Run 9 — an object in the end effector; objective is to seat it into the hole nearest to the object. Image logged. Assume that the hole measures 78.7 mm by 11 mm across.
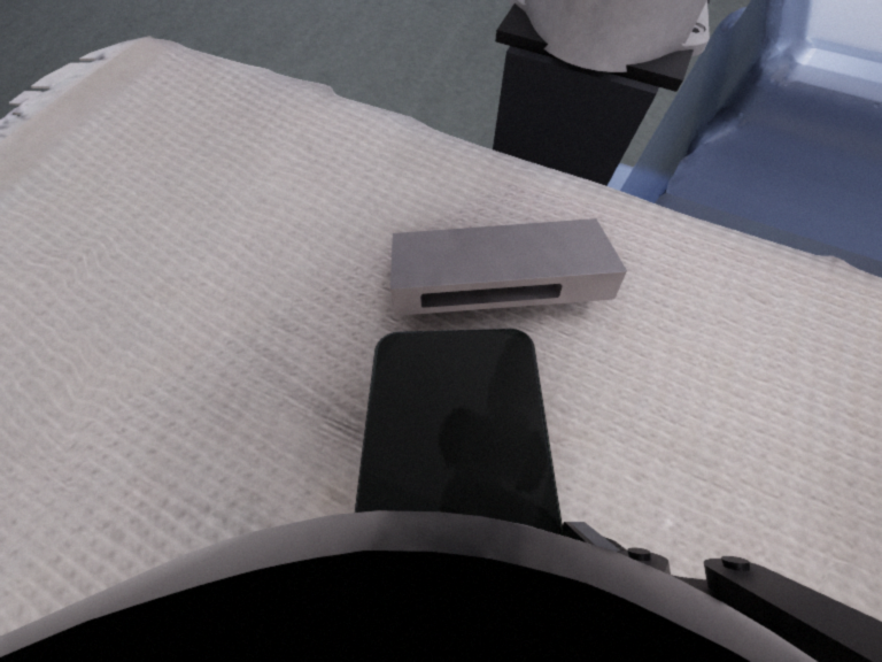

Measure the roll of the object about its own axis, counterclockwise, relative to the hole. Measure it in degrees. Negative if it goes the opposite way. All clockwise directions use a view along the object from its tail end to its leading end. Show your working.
Across its leading end, its midline runs from (388, 334) to (520, 330)
Matched to the hole, that would run from (388, 333) to (520, 331)
So it's rolled about 1° counterclockwise
So: 1

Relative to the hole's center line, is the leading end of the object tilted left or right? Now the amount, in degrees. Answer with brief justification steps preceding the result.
Leading end at (453, 332)
50 mm back along its center line: (454, 432)
If it were straight, that would be at (463, 426)
The difference has a component of 10.7 px left
At about 2.42 px/mm, that's 10.7 / 2.42 = 4.4 mm
Its tail end leans asin(4.4 / 50) = 5° that way, so its leading end points right
So: right, 5 degrees

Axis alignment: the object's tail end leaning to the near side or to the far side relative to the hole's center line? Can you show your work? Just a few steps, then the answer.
Leading end at (453, 332)
50 mm back along its center line: (454, 432)
If it were straight, that would be at (463, 426)
The difference has a component of 6.2 px to the far side
At about 1.11 px/mm, that's 6.2 / 1.11 = 5.6 mm
Its tail end leans asin(5.6 / 50) = 6° that way, so its leading end points to the near side
So: far side

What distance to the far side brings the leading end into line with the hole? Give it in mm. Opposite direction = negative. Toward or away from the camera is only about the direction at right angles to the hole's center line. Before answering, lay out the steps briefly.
Leading end at (453, 332), hole at (491, 295)
Gap along the axis ≈ 30.5 mm
Pushed straight in, it lands at (448, 290)
Its miss has a component of 12.8 px to the near side
Scale that way ≈ 1.3 px/mm
Offset = 12.8 / 1.3 = 9.8 mm
So: 9.8
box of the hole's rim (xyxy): [420, 283, 563, 307]
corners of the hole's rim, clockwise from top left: (420, 293), (563, 283), (559, 297), (421, 307)
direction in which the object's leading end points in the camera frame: [0.01, -0.84, 0.55]
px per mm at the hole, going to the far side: 1.3
